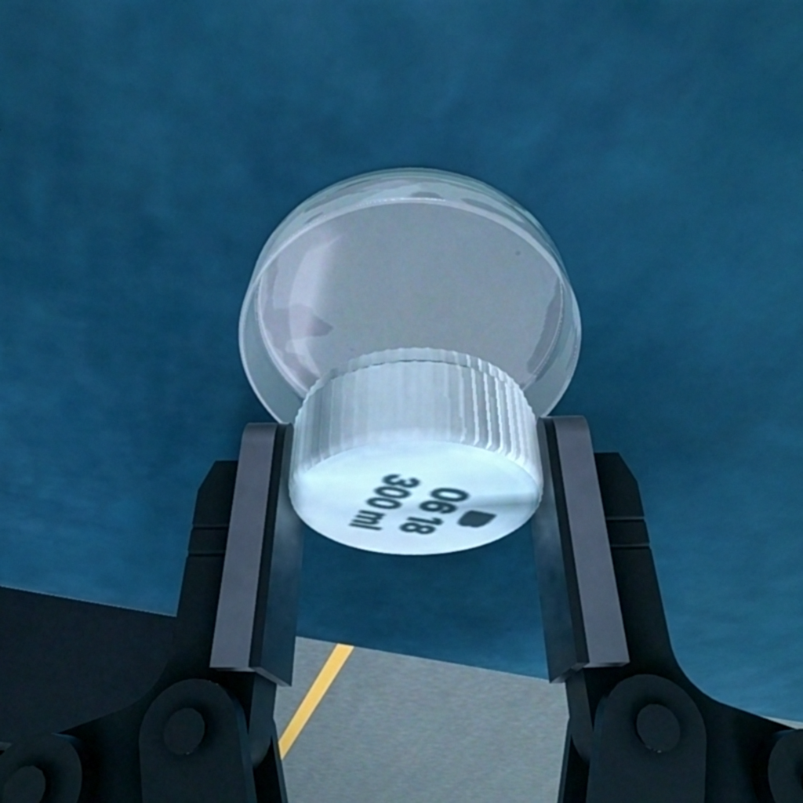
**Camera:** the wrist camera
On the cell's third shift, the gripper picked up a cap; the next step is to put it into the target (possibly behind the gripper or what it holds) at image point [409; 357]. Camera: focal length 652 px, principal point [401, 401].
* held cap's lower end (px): [414, 418]
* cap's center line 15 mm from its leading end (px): [415, 495]
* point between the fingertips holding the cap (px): [415, 471]
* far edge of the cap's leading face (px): [414, 473]
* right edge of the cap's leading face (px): [526, 416]
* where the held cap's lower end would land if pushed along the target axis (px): [414, 386]
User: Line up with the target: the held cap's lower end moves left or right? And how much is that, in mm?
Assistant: left, 0.8 mm
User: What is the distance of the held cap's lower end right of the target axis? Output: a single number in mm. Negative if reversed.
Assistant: 0.8
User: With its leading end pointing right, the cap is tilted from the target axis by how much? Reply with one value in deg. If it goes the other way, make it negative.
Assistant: 0
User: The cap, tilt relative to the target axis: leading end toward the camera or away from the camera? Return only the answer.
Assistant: toward
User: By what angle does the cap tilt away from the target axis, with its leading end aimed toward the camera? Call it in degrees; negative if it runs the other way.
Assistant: 13
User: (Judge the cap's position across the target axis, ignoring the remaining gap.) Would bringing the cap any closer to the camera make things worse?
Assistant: No
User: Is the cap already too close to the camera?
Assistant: No
